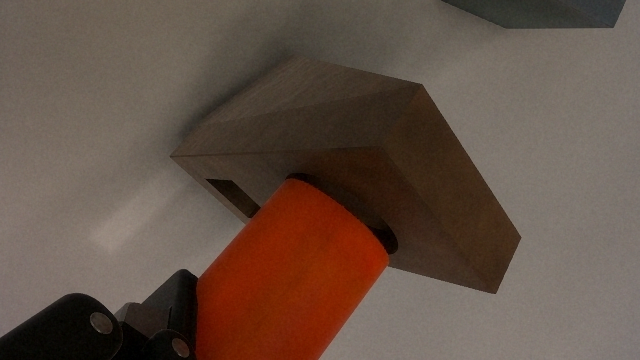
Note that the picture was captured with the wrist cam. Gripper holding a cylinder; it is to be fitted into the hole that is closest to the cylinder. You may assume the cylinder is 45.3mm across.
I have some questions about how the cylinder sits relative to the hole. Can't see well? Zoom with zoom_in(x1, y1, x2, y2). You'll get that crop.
zoom_in(210, 60, 510, 360)
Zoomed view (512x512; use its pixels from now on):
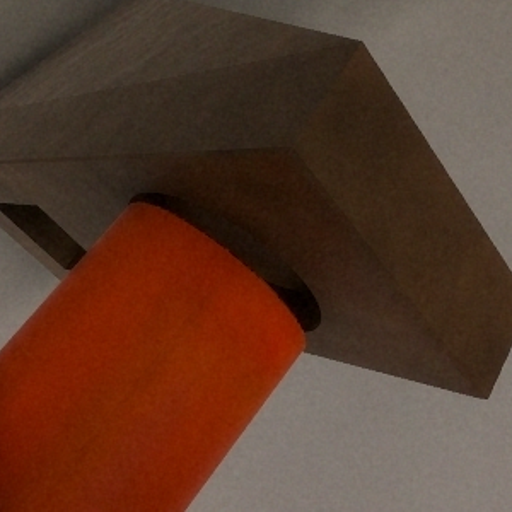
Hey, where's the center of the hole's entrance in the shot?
[220, 266]
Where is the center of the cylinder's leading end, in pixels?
[214, 277]
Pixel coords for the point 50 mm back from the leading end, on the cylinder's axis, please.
[47, 483]
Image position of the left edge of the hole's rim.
[128, 204]
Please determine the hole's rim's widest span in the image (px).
227 px
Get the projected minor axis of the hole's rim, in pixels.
75 px
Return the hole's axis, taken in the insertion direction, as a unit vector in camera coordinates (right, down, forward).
[0.54, -0.76, 0.37]
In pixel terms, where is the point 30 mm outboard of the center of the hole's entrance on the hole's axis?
[140, 386]
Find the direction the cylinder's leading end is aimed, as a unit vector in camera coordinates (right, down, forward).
[0.62, -0.73, 0.29]
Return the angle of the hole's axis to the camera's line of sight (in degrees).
71 deg
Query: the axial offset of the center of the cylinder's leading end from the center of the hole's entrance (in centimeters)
0.43 cm
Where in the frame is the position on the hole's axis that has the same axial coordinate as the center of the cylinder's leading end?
[209, 282]
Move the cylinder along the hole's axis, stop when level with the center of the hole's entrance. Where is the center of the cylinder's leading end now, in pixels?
[225, 260]
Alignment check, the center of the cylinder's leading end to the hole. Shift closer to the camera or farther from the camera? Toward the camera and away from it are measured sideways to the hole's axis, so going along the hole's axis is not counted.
farther
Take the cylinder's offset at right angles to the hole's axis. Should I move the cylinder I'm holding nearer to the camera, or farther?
I should move it farther.
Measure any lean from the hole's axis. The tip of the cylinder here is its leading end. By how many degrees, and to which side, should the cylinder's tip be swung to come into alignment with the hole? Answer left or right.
5 degrees, left
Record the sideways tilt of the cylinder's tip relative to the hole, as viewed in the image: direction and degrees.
Right, 5°
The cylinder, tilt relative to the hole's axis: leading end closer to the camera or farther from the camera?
closer
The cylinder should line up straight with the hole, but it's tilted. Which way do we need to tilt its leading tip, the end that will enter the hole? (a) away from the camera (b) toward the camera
a
